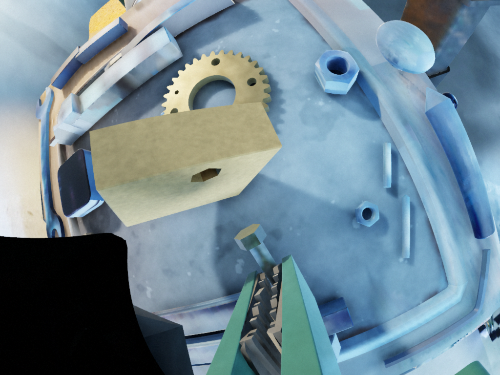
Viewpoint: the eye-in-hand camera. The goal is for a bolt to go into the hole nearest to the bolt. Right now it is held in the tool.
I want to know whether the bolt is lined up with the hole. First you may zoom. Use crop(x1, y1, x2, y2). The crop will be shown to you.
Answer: crop(120, 130, 340, 350)
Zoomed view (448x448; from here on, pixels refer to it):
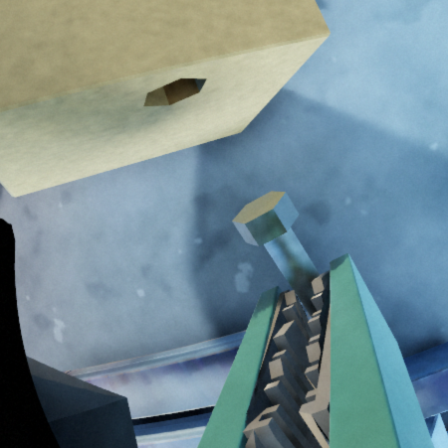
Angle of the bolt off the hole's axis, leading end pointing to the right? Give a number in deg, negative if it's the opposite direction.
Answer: -11
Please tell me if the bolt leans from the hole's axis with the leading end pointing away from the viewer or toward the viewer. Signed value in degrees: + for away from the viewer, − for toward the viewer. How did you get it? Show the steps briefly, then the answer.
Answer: If it were straight, the bolt would be seen about 87° from end-on
It's seen about 107° from end-on
Its rear end leans 107 - 87 = 20° away from the viewer, so its leading end points toward the viewer
=> -20
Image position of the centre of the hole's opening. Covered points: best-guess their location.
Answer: [174, 92]
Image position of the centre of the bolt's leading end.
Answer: [258, 206]
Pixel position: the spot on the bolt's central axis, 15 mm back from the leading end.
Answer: [298, 269]
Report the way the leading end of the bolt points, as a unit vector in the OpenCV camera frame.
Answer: [-0.50, -0.85, -0.15]
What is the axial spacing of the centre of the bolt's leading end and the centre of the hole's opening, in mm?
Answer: 25.7
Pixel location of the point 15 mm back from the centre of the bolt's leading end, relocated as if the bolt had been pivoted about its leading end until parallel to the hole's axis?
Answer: [288, 283]
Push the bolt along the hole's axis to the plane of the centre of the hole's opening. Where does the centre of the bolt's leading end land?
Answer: [210, 79]
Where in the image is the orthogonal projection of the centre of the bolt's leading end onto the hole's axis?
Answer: [221, 220]
